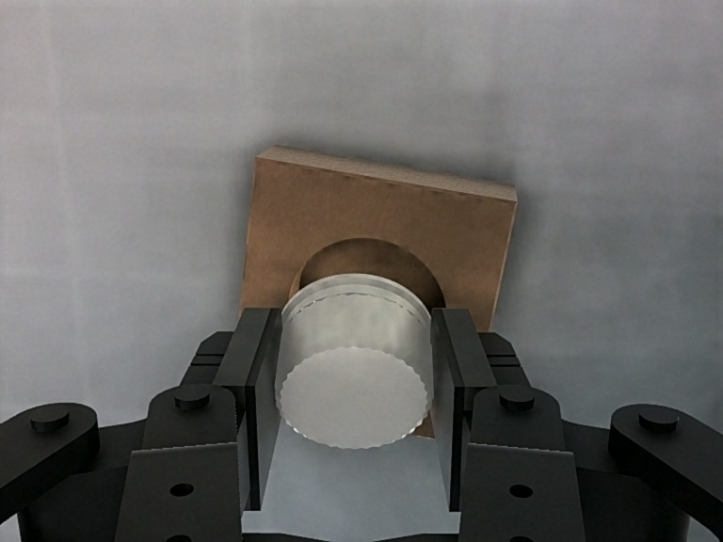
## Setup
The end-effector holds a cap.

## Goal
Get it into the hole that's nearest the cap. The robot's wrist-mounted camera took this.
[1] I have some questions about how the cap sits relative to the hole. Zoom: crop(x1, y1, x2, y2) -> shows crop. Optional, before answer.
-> crop(270, 180, 580, 490)
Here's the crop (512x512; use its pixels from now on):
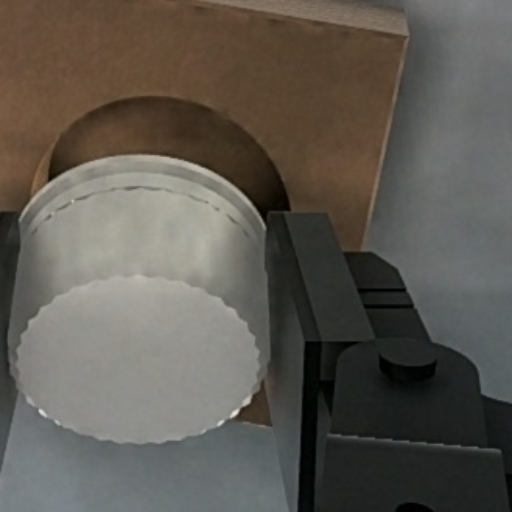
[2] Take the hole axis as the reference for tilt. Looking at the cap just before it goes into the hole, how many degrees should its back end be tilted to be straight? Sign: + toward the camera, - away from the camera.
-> +14°
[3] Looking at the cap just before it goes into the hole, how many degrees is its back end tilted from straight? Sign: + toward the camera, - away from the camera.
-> -14°
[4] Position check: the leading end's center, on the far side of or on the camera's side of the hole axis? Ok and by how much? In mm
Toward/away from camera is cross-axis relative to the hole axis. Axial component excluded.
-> 0 mm
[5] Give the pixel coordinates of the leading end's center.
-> (142, 259)
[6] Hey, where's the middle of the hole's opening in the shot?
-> (159, 223)
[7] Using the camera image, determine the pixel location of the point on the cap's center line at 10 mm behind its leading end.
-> (141, 314)
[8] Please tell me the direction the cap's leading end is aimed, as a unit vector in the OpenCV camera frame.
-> [0.01, -0.57, 0.82]
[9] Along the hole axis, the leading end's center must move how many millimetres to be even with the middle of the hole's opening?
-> 12 mm
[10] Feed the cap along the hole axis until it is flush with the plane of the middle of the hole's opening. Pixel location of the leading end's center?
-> (155, 224)
